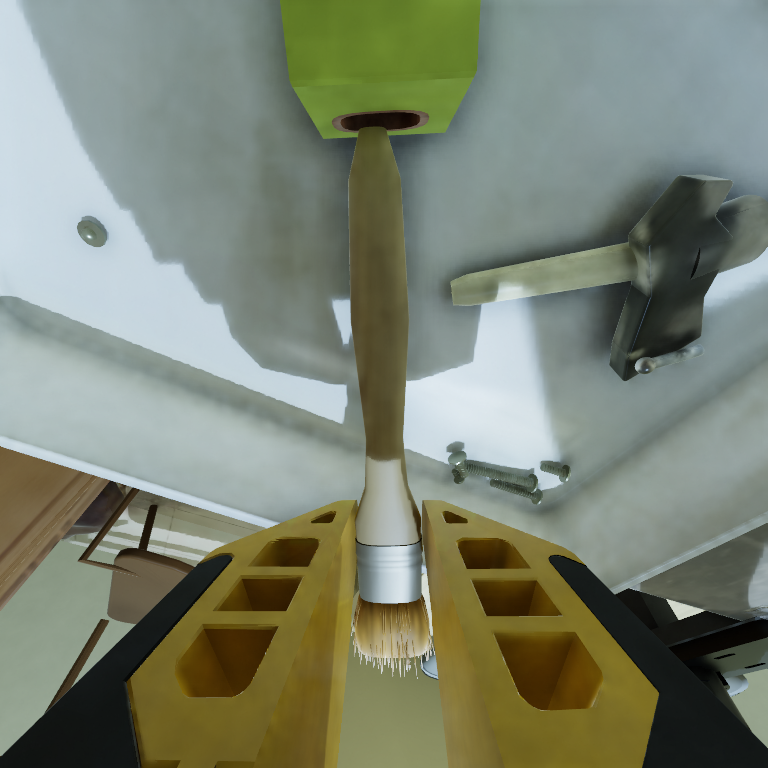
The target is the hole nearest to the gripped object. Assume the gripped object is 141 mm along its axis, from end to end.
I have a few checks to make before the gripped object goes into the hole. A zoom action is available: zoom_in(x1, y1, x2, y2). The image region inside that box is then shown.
zoom_in(190, 70, 520, 400)
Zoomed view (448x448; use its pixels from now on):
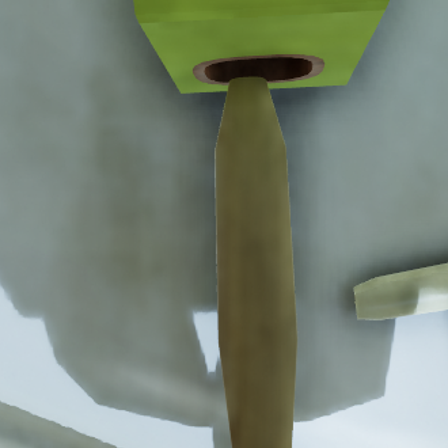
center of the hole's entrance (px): [258, 70]
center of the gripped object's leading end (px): [248, 83]
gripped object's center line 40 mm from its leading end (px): [259, 376]
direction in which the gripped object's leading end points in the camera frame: [-0.04, -0.95, -0.32]
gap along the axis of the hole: 2.0 mm
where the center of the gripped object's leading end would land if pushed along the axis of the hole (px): [247, 64]
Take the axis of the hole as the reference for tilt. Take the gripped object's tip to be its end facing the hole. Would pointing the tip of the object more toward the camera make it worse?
No
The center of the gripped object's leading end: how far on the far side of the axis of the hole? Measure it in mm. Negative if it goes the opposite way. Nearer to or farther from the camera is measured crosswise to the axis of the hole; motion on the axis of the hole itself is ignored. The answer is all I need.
-2.6
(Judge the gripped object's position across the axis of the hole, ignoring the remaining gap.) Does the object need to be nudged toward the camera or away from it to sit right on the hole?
Away from it
